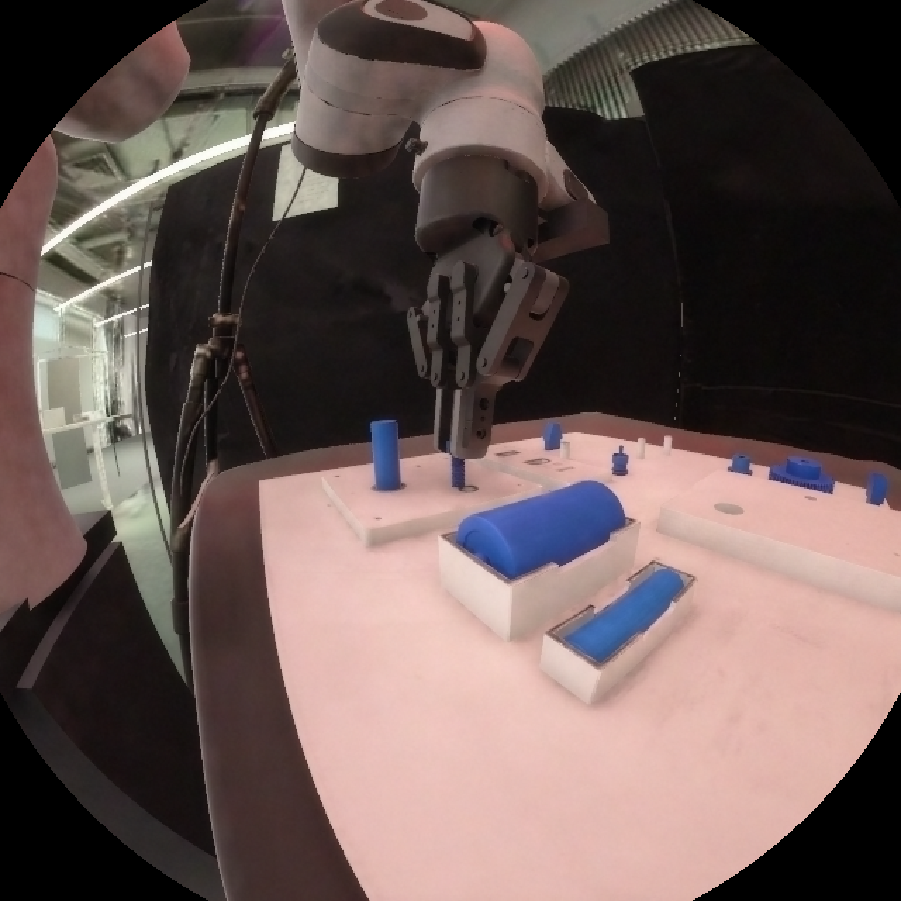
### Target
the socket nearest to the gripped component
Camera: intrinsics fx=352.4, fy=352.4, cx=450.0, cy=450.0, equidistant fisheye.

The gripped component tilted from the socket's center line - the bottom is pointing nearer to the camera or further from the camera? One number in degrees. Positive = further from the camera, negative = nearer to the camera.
-1.0

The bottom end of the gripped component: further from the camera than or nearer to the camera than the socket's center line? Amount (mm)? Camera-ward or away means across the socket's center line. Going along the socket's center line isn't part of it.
Can't tell exactly from this view: probably between 6.0 mm nearer and 5.0 mm further. A closer look or another angle would help.

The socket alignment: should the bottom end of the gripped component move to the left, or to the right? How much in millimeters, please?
right, 5.9 mm

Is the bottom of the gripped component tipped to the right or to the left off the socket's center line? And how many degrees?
left, 1.2°
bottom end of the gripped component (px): (458, 485)
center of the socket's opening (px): (468, 488)
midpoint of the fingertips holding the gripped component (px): (460, 441)
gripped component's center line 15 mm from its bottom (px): (458, 461)
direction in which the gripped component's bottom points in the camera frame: [0.01, 0.98, 0.19]
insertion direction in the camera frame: [0.03, 0.98, 0.20]
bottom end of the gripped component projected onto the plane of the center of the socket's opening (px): (458, 487)
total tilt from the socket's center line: 1.6°
